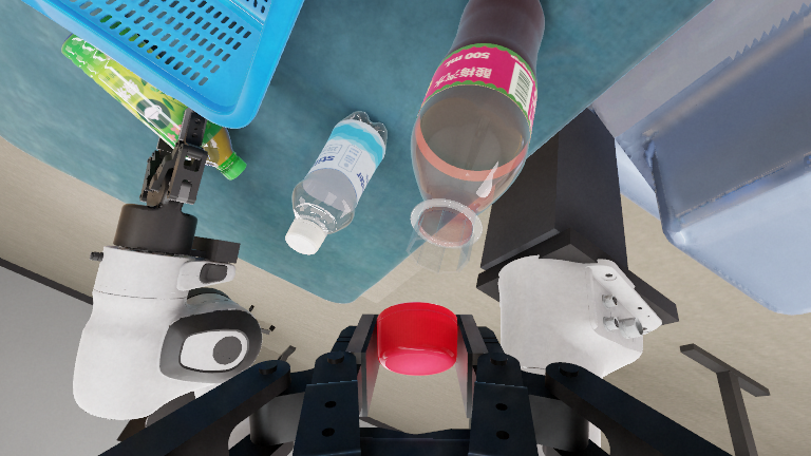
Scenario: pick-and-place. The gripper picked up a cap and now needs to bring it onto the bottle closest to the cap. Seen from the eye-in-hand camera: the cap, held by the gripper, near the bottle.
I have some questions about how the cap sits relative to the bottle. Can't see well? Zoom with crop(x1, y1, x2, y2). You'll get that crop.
crop(300, 170, 520, 390)
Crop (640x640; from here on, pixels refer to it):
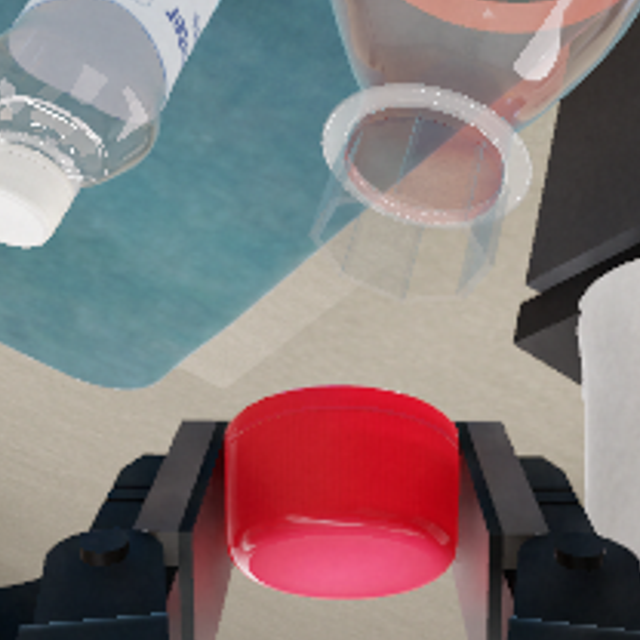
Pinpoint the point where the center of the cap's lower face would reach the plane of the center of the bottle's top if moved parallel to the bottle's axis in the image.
(381, 297)
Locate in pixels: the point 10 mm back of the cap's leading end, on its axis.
(341, 508)
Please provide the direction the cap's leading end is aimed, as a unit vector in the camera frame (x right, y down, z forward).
[0.02, -0.78, 0.63]
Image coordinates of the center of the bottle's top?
(399, 251)
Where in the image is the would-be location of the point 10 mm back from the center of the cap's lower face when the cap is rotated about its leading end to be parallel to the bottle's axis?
(322, 505)
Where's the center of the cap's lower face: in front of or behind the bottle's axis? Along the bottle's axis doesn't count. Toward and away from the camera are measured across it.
behind
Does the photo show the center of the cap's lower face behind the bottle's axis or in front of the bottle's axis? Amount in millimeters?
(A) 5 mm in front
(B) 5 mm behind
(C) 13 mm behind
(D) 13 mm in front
C
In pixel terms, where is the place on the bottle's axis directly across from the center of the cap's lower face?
(358, 397)
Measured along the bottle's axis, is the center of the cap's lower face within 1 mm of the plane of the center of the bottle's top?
no
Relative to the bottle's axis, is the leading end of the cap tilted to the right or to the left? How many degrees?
15 deg left
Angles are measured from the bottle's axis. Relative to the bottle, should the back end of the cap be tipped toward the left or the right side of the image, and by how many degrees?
Toward the left side, 15 degrees
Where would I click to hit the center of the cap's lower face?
(341, 437)
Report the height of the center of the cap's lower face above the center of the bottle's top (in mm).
23
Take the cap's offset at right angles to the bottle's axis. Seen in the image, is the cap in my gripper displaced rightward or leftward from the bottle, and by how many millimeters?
Leftward, 1 mm
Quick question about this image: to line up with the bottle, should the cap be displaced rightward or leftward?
It should be displaced rightward.
